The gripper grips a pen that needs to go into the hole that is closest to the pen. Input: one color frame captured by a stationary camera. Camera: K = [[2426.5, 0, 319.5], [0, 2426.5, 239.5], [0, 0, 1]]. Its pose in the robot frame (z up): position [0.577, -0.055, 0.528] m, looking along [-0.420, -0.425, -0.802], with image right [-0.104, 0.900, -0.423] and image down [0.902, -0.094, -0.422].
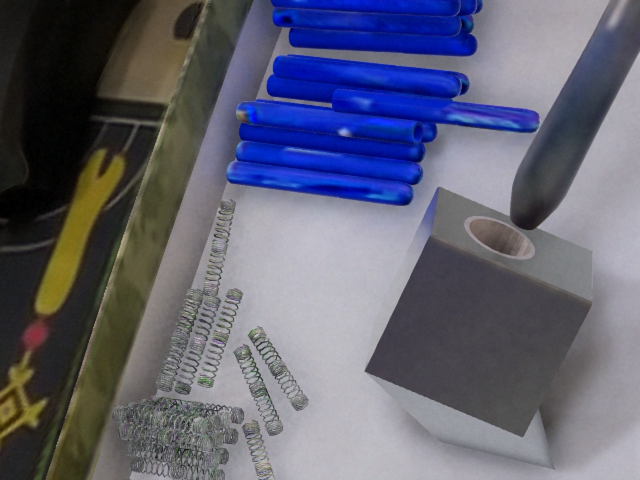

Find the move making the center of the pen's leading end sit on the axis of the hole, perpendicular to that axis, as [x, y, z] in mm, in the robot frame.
[2.1, -1.9, 4.5]
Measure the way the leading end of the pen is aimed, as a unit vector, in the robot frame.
[0.58, -0.60, -0.54]
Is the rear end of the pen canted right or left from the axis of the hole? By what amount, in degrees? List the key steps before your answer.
Leading end at (521, 224)
50 mm back along its center line: (612, 44)
If it were straight, that would be at (612, 41)
The difference has a component of 1.5 px right
At about 4.43 px/mm, that's 1.5 / 4.43 = 0.3 mm
Its rear end leans asin(0.3 / 50) = 0° that way
Answer: 0°
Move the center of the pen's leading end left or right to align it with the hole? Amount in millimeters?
3.1 mm left
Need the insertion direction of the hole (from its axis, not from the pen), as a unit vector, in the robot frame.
[0.61, -0.60, -0.53]
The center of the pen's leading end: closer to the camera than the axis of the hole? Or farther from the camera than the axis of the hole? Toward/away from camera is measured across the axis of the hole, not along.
Farther
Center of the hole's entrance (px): (499, 237)
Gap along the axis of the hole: 3.5 mm
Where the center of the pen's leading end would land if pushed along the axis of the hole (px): (515, 236)
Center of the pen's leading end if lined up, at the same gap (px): (506, 224)
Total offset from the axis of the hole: 5.3 mm
